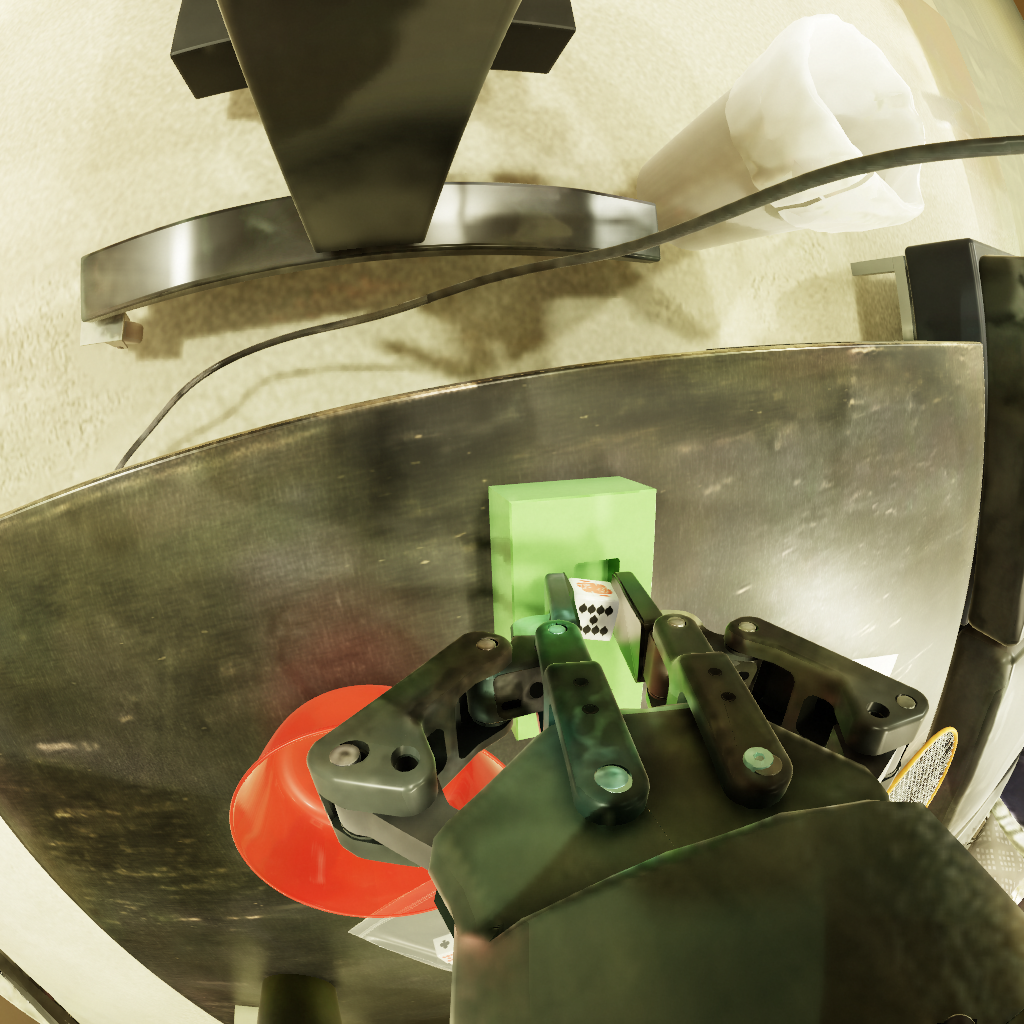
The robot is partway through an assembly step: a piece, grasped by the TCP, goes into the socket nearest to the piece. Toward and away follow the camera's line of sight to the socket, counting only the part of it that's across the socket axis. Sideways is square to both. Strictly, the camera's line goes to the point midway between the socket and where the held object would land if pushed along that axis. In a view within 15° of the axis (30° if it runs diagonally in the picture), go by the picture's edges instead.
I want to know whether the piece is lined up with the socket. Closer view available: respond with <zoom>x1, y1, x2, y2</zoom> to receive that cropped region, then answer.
<zoom>510, 520, 650, 660</zoom>
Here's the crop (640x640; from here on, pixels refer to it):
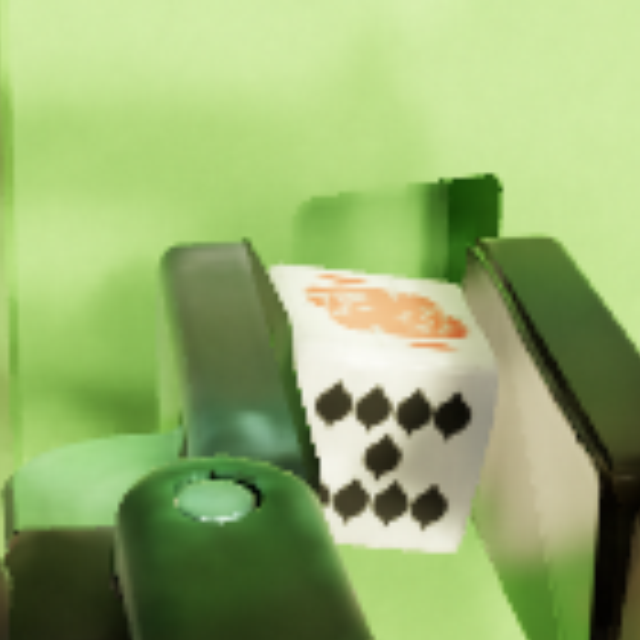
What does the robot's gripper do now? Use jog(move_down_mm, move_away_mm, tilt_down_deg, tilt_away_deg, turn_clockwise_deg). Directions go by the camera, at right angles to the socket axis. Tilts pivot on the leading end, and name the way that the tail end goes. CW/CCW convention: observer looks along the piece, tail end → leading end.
jog(-6.7, 3.1, -12, 9, -10)
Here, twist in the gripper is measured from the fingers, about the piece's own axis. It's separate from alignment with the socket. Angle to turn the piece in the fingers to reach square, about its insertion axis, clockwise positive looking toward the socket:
-8.5°
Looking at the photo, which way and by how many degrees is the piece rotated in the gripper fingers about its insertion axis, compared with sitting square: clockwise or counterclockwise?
clockwise, 8.5°
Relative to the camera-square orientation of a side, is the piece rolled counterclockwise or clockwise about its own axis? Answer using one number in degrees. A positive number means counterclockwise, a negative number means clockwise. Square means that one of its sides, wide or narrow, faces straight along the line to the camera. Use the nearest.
-29.4
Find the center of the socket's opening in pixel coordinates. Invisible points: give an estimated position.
x=396, y=293
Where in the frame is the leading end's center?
x=344, y=360
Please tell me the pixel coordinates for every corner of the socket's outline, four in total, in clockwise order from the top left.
x=292, y=200, x=502, y=171, x=494, y=379, x=289, y=414
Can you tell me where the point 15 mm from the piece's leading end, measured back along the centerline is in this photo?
x=377, y=451
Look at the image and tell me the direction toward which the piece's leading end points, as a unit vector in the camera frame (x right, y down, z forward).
[-0.03, -0.27, 0.96]
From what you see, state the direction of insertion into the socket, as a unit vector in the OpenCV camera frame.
[-0.27, -0.22, 0.94]
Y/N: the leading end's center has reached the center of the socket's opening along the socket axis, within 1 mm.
no
